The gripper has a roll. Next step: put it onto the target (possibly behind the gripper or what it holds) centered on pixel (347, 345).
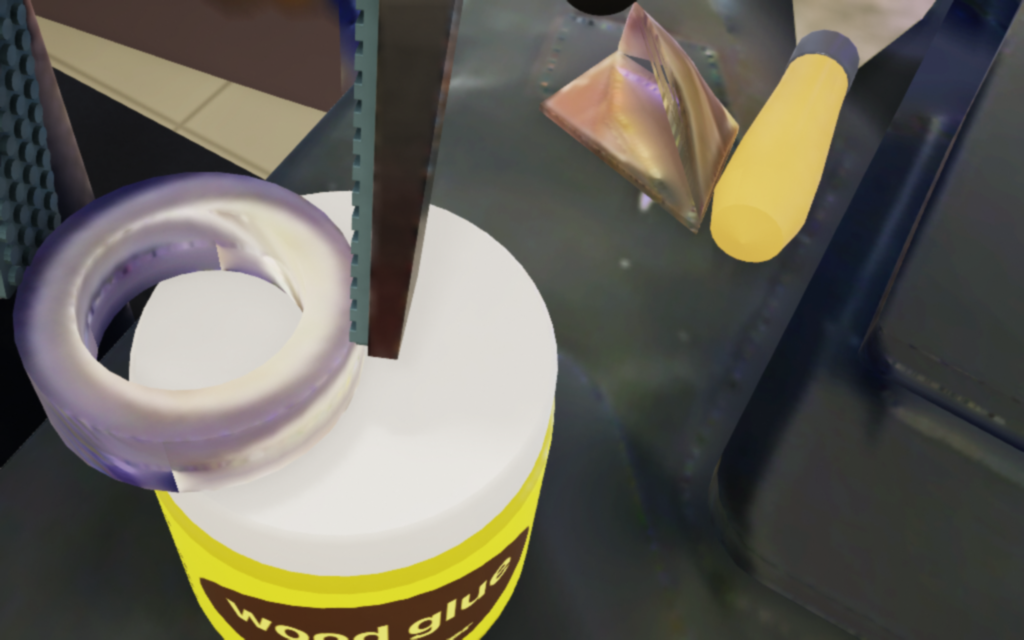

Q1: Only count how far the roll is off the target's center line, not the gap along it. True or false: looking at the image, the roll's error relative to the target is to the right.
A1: False
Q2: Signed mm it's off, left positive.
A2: 24.2 mm
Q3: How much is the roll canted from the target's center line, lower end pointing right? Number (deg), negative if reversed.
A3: -1
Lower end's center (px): (205,353)
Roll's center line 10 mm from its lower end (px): (198,320)
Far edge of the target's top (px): (316,188)
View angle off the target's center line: 34°
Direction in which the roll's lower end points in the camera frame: [-0.09, 0.58, 0.81]
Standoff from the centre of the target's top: 2.0 mm
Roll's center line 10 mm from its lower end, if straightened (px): (197,320)
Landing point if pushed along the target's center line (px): (207,359)
